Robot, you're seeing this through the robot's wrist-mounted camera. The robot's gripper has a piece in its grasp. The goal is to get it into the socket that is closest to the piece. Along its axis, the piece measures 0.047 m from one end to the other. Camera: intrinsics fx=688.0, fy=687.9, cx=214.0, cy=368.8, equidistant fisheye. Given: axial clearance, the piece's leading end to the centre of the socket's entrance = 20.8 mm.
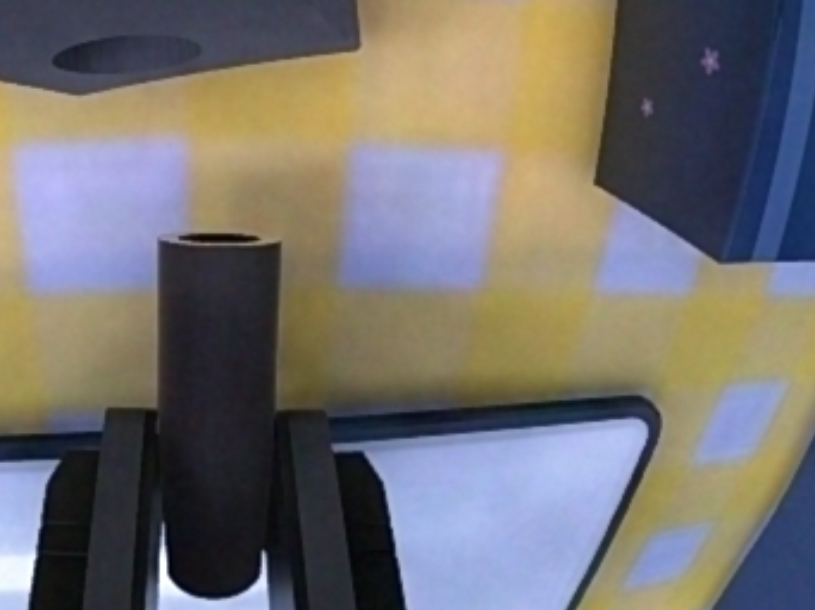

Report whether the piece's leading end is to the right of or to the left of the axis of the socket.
right

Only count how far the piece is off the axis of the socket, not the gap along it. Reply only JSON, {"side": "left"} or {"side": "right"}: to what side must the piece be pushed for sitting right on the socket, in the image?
{"side": "left"}

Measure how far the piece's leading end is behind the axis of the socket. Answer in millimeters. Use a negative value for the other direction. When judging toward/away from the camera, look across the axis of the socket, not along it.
8.9

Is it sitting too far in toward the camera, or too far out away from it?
Too far out away from it

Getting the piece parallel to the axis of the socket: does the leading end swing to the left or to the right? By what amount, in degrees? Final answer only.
left, 4.5°

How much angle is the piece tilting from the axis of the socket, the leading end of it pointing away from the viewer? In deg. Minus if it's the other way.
-3.8

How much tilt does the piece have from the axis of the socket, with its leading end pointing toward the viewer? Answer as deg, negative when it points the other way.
3.8

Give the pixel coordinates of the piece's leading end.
(219, 234)

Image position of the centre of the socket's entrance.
(126, 56)

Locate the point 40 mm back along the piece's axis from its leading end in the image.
(215, 530)

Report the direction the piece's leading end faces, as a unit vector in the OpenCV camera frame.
[0.01, -0.96, -0.27]

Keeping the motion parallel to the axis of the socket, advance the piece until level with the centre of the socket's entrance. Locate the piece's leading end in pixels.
(207, 68)
